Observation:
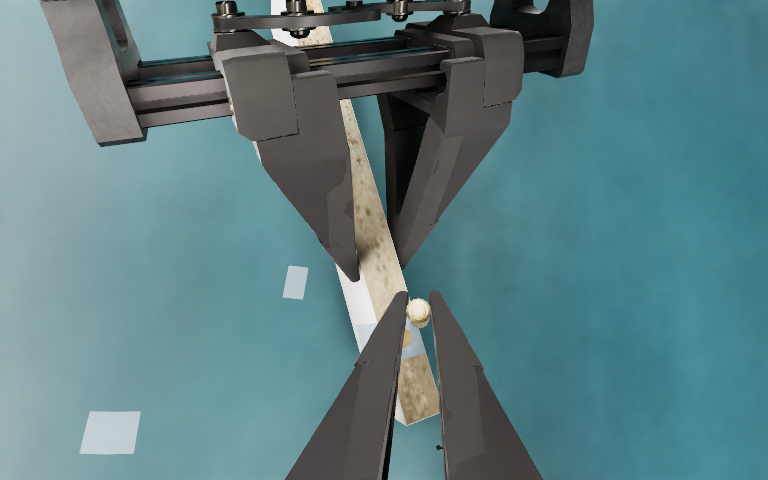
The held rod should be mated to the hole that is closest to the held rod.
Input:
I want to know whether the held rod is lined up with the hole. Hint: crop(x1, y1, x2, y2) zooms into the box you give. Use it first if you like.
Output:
crop(370, 240, 500, 370)
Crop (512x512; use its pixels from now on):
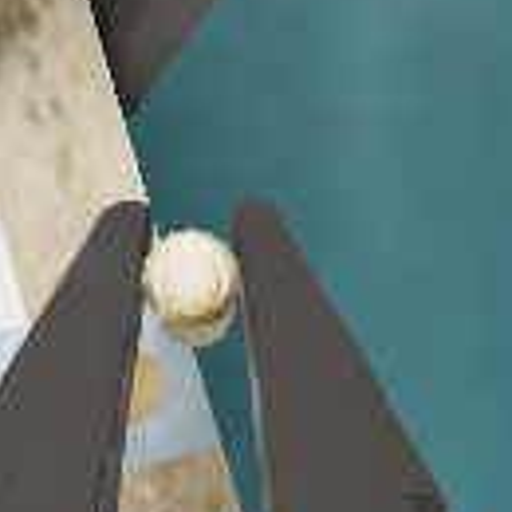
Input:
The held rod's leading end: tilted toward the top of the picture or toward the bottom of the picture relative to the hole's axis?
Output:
down
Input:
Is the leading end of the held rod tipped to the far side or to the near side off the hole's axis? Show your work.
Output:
Leading end at (193, 305)
20 mm back along its center line: (191, 282)
If it were straight, that would be at (270, 289)
The difference has a component of 72.2 px to the near side
At about 11.15 px/mm, that's 72.2 / 11.15 = 6.5 mm
Its back end leans asin(6.5 / 20) = 19° that way, so its leading end points to the far side
Answer: far side
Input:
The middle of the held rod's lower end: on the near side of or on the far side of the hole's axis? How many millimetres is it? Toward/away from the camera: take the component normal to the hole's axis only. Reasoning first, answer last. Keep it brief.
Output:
Leading end at (193, 305), hole at (125, 384)
Gap along the axis ≈ 15.0 mm
Pushed straight in, it lands at (146, 315)
Its miss has a component of 31.8 px to the far side
Scale that way ≈ 9.23 px/mm
Offset = 31.8 / 9.23 = 3.4 mm
Answer: 3.4 mm to the far side
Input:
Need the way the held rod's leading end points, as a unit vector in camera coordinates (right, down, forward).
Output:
[0.09, 0.27, 0.96]
